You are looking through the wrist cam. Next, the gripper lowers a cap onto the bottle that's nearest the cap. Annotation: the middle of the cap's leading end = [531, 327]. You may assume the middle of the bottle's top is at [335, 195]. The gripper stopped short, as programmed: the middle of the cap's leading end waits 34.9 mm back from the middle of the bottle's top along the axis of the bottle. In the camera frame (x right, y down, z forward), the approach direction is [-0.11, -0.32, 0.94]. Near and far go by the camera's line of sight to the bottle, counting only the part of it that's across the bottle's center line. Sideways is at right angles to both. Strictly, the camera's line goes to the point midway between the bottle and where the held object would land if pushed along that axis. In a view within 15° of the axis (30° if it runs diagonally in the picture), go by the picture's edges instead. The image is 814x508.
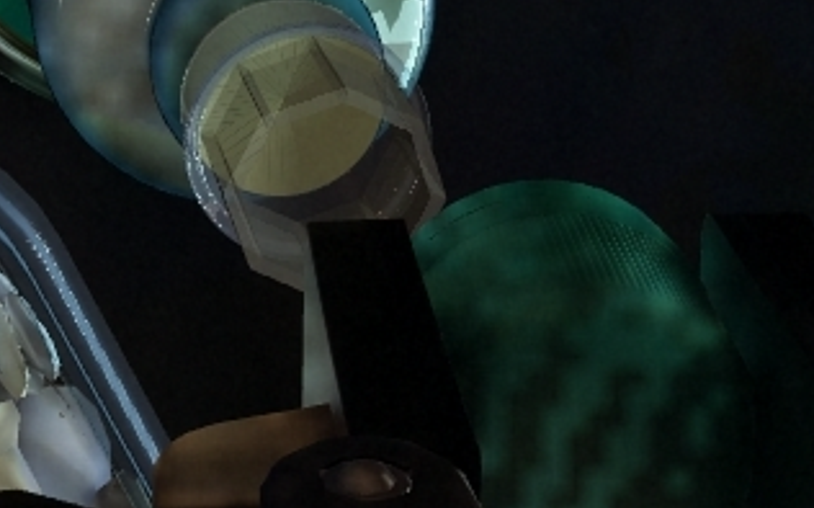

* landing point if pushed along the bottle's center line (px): [433, 179]
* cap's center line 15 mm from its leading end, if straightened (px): [586, 409]
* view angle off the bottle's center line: 22°

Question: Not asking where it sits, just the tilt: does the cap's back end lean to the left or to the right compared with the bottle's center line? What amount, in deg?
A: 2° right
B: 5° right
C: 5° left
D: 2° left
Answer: C

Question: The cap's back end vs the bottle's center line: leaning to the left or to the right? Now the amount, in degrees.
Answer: 5° left
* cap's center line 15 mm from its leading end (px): [569, 417]
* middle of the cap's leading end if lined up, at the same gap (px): [415, 346]
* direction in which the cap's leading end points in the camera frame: [-0.03, -0.36, 0.93]

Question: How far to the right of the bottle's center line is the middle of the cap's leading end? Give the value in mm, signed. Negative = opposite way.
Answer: 8

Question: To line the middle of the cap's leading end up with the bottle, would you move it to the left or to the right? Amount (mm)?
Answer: 8 mm left
